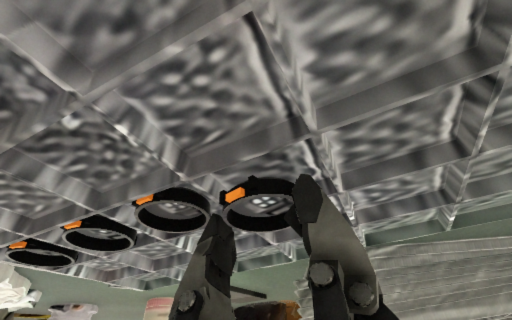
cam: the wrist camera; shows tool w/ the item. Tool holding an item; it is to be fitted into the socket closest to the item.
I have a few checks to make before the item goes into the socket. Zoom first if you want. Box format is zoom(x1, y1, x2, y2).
zoom(120, 10, 420, 310)
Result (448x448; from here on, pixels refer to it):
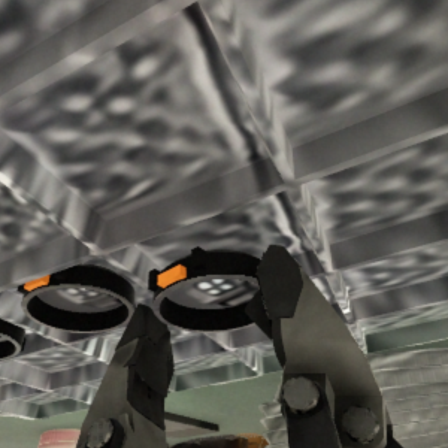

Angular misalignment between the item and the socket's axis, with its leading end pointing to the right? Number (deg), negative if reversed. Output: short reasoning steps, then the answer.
Leading end at (214, 279)
10 mm back along its center line: (216, 303)
If it were straight, that would be at (216, 303)
The difference has a component of 0.1 px to the left
At about 2.71 px/mm, that's 0.1 / 2.71 = 0.0 mm
Its rear end leans asin(0.0 / 10) = 0° that way
Final answer: 0

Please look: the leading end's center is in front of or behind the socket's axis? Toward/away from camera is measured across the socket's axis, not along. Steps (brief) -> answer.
Leading end at (214, 279), socket at (223, 263)
Gap along the axis ≈ 3.4 mm
Pushed straight in, it lands at (214, 271)
Its miss has a component of 7.6 px away from the viewer
Scale that way ≈ 1.38 px/mm
Offset = 7.6 / 1.38 = 5.5 mm
Final answer: behind

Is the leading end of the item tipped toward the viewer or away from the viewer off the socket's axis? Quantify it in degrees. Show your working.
If it were straight, the item would be seen about 60° from end-on
It's seen about 61° from end-on
Its rear end leans 61 - 60 = 1° away from the viewer, so its leading end points toward the viewer
Final answer: toward, 1°
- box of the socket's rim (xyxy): [107, 188, 325, 311]
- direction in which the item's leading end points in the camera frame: [-0.05, -0.78, 0.62]
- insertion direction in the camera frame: [-0.06, -0.78, 0.63]
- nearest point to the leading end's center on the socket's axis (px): (224, 271)
